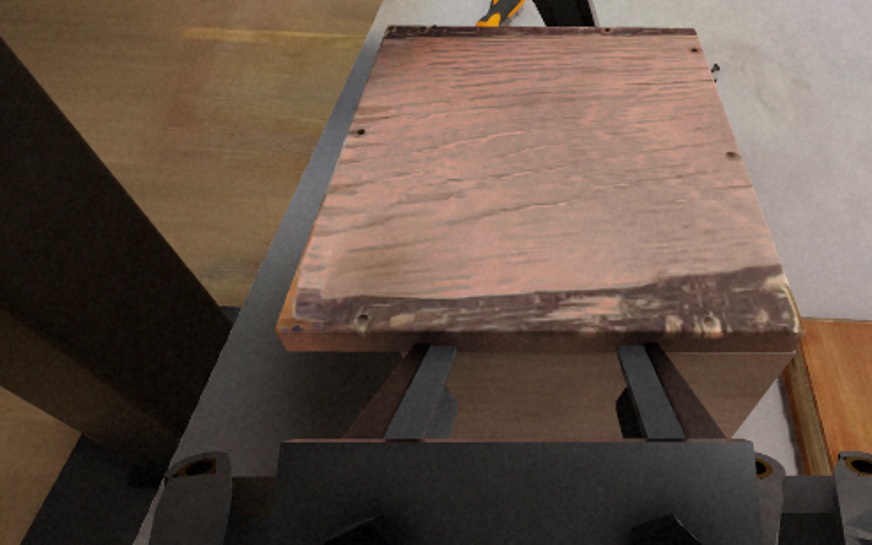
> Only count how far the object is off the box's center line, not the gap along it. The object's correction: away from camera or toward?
Away from the camera.

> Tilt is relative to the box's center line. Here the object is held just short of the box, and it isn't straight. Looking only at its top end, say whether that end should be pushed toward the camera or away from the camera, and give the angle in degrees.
Toward the camera, 4.7°

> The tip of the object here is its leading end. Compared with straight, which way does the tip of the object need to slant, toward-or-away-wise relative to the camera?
Away from the camera

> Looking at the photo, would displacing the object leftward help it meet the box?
No

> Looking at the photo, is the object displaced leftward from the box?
Yes
